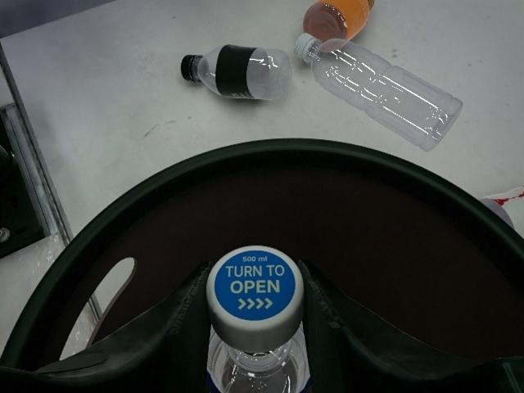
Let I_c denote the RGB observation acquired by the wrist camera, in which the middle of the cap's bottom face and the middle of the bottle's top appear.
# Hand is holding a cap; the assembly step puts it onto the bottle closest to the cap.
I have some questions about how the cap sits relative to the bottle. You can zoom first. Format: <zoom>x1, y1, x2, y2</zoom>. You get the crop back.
<zoom>180, 203, 370, 393</zoom>
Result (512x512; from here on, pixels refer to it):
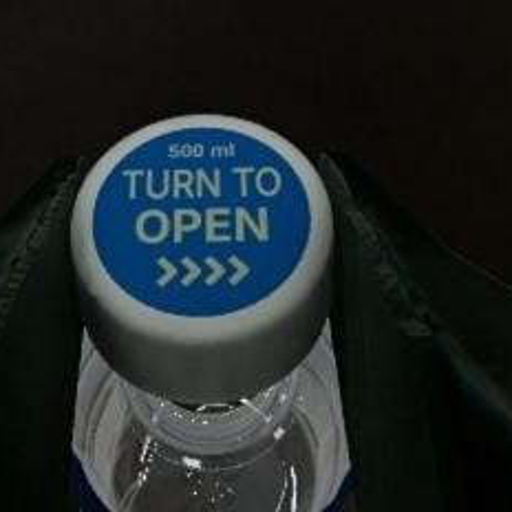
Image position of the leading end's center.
(205, 281)
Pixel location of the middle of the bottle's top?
(209, 340)
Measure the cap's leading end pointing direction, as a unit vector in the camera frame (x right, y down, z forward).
[0.02, 0.69, 0.72]
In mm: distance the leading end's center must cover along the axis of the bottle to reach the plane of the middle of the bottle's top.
Hard to tell when looking along the axis: roughly 31 to 50 mm. A side view would help.
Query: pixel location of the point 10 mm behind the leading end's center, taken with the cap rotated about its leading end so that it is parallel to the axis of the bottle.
(203, 257)
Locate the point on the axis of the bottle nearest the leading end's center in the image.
(204, 263)
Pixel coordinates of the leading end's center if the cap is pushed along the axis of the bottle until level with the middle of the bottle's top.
(210, 355)
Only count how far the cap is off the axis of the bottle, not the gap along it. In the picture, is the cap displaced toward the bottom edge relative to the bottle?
Yes
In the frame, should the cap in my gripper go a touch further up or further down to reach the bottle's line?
up
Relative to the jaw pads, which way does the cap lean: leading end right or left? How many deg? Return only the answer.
0 deg
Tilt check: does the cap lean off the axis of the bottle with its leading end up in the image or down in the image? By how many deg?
down, 14 deg
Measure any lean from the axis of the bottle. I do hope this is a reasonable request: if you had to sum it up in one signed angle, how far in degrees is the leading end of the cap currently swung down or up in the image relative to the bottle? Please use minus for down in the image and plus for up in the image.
-14°
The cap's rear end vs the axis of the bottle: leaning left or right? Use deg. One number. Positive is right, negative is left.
-1
